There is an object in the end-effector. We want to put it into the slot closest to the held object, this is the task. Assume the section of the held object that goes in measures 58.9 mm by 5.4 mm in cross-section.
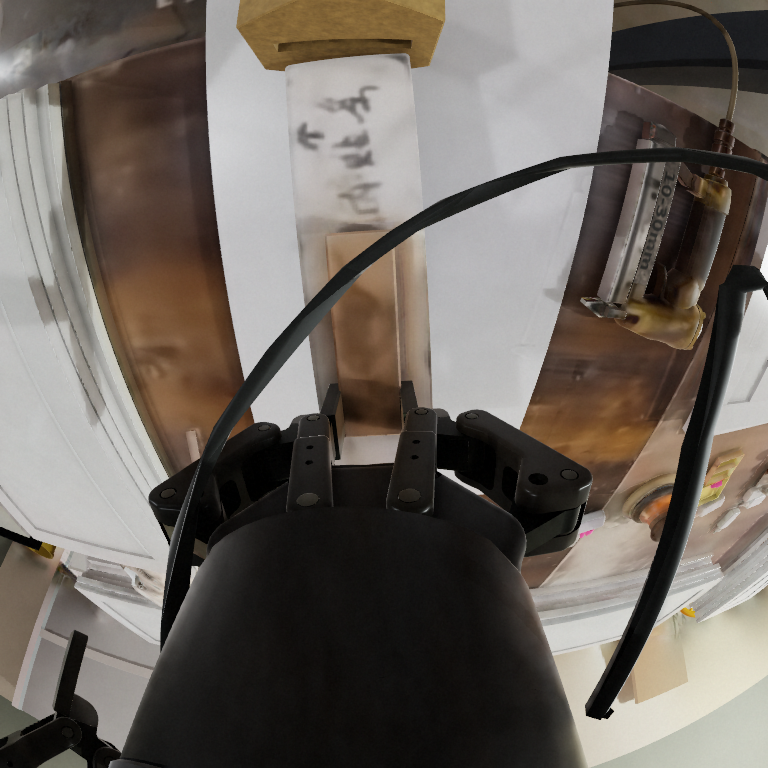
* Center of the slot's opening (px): [342, 43]
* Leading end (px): [347, 58]
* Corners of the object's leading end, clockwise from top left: [285, 64], [408, 53], [408, 57], [287, 69]
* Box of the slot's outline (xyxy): [273, 40, 412, 52]
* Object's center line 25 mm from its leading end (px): [349, 103]
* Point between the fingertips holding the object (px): [371, 400]
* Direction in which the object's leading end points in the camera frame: [-0.06, -0.93, -0.36]
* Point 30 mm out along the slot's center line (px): [340, 97]
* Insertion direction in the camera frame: [0.02, -0.93, -0.36]
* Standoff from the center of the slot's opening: 4.7 mm
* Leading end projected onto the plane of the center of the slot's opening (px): [347, 51]
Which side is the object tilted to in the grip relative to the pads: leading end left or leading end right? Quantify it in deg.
0°
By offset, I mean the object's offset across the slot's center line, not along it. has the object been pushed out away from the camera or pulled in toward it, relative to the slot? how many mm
pushed out away from the camera, 8.4 mm
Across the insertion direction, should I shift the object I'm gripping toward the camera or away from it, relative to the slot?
I should shift it toward the camera.
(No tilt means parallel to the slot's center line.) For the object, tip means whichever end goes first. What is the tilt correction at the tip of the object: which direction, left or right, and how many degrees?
Right, 5°
